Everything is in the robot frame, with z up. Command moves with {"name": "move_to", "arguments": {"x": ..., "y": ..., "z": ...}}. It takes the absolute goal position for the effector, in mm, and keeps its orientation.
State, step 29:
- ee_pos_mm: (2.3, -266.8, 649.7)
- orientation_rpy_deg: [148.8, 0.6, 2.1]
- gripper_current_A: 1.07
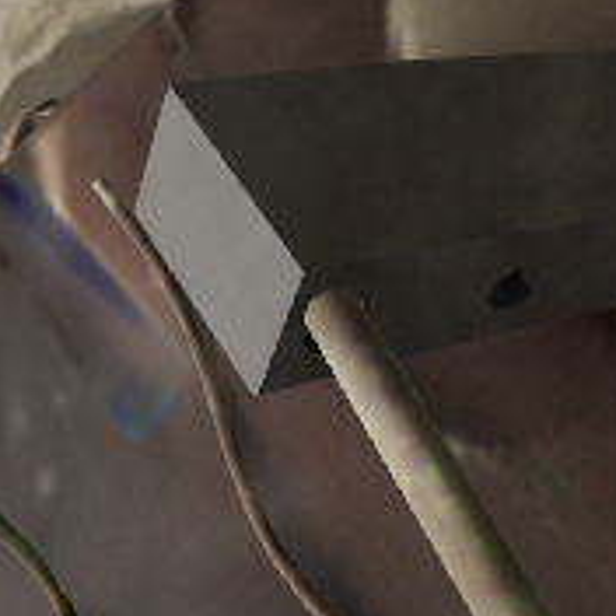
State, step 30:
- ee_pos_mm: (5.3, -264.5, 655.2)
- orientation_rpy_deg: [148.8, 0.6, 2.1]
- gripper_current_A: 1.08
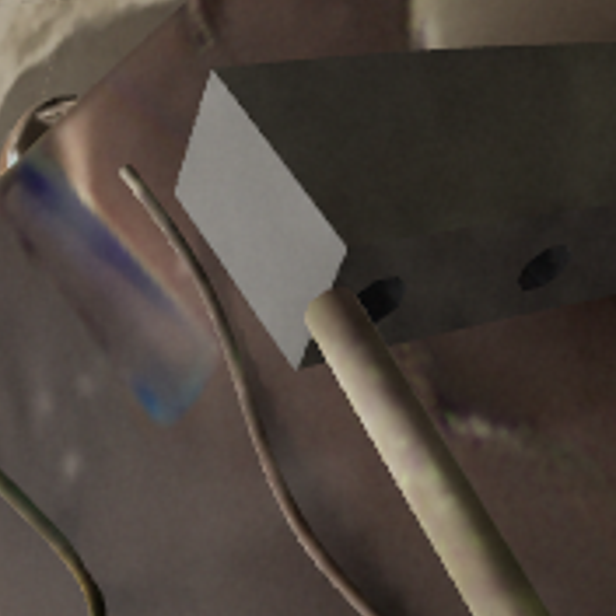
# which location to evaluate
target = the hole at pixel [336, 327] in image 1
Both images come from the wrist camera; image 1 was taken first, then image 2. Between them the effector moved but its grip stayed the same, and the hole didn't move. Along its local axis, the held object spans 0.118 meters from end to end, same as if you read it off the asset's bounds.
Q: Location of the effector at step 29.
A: (2.3, -266.8, 649.7)
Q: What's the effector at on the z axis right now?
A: 655.2 mm
